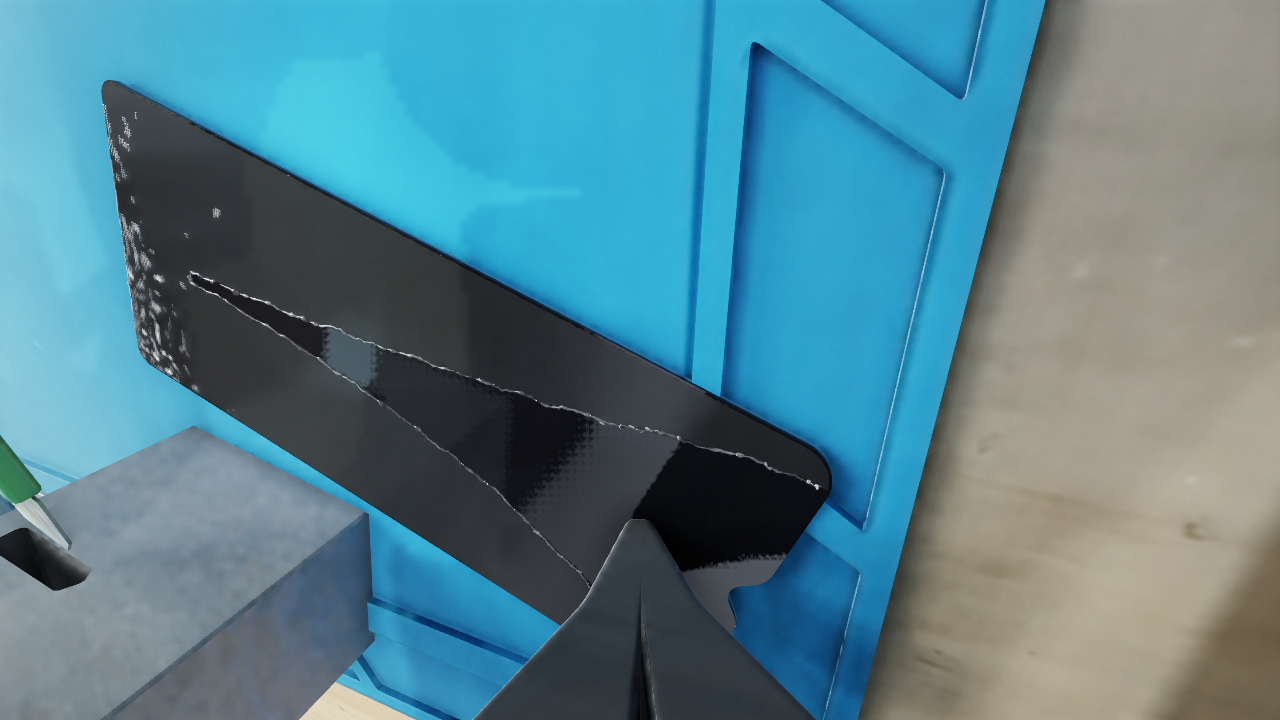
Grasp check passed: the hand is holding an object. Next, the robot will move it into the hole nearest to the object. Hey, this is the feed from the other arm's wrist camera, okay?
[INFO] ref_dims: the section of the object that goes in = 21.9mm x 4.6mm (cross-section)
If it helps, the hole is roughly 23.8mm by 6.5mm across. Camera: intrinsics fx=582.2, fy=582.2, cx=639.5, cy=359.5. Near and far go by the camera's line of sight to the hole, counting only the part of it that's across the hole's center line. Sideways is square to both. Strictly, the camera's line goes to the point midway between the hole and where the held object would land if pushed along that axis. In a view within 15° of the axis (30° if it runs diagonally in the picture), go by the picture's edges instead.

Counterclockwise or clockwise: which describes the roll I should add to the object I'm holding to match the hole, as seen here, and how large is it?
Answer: Counterclockwise, 3°.

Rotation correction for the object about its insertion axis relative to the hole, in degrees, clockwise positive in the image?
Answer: -3
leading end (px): [51, 536]
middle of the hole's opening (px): [41, 558]

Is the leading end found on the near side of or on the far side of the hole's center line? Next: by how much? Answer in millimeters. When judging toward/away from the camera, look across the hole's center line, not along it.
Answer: far side, 0.6 mm
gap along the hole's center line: 4.2 mm

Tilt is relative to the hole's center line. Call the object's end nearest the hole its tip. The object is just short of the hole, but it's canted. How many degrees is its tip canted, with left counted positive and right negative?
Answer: -9°

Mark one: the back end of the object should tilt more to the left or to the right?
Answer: right
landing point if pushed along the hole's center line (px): [57, 550]

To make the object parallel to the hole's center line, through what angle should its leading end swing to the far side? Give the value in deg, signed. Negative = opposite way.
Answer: -2

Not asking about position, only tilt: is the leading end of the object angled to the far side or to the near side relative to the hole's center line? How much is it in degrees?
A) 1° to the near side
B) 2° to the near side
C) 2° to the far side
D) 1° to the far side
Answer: C
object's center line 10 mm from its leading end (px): [25, 505]
